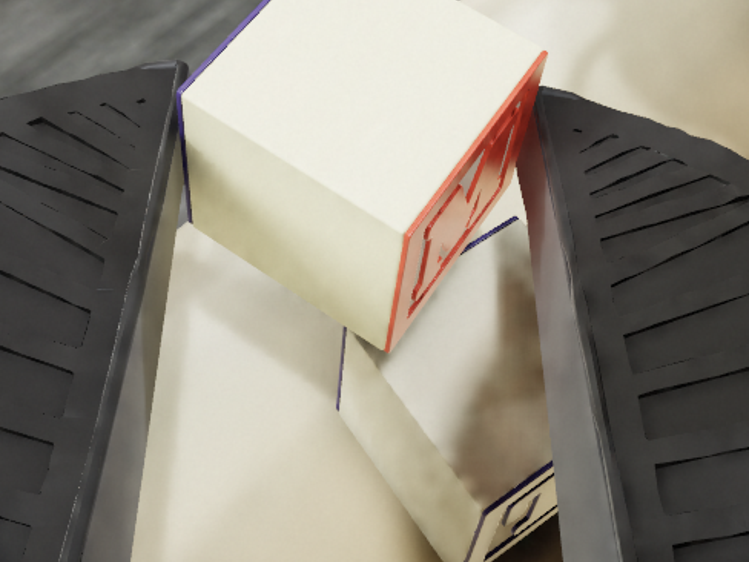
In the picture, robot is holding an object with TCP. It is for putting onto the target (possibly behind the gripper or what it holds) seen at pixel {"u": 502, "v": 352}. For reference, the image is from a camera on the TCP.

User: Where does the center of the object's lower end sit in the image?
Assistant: [352, 203]
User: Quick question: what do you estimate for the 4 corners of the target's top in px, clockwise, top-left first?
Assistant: [341, 320], [517, 212], [665, 385], [485, 516]
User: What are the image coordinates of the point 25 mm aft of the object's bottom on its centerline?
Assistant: [364, 91]
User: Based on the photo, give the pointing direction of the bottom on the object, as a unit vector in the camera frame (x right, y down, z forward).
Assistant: [-0.08, 0.60, 0.80]
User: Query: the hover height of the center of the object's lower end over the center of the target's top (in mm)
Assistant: 11.8 mm
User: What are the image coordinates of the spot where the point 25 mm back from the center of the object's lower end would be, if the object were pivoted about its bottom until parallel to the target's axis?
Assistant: [362, 88]
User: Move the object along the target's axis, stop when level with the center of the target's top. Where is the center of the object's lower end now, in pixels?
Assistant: [349, 248]
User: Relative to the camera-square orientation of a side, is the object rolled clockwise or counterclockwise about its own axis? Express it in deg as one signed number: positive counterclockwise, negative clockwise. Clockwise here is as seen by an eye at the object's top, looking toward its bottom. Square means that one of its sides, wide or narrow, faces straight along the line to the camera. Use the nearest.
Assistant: -29
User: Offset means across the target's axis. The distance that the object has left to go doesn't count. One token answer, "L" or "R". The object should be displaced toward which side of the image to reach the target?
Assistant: R
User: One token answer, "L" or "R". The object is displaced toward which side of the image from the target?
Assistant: L
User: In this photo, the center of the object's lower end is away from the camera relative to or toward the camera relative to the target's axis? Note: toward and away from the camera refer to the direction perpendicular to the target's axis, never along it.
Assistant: away
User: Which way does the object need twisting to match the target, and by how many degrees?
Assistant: Clockwise, 21°
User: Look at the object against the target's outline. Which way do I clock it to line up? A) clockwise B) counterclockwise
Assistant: A
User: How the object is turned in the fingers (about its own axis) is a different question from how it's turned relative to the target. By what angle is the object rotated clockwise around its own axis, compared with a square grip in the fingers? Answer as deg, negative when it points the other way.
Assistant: 33
